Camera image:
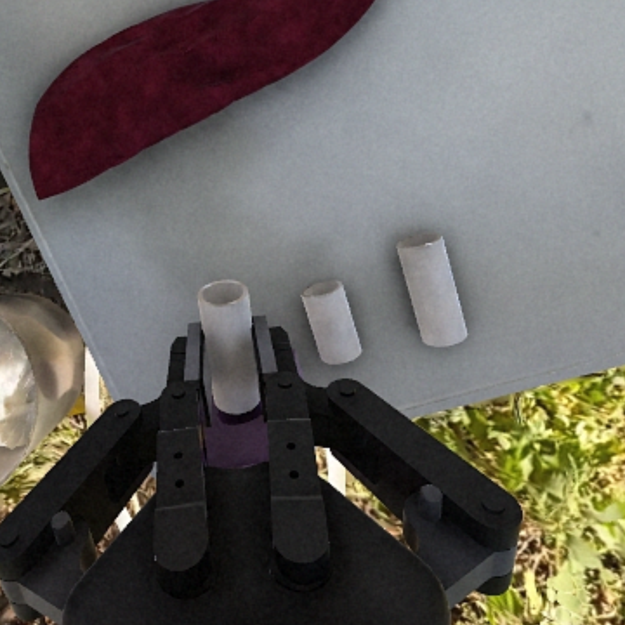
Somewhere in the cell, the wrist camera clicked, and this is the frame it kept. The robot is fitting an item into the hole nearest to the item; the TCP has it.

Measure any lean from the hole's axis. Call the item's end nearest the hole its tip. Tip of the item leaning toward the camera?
No

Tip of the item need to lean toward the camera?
Yes

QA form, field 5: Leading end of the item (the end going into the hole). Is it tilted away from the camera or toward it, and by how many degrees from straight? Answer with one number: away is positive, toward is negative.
13.5°

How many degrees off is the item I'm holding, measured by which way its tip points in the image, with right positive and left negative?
-8.8°

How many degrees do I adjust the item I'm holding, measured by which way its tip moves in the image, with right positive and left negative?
8.8°
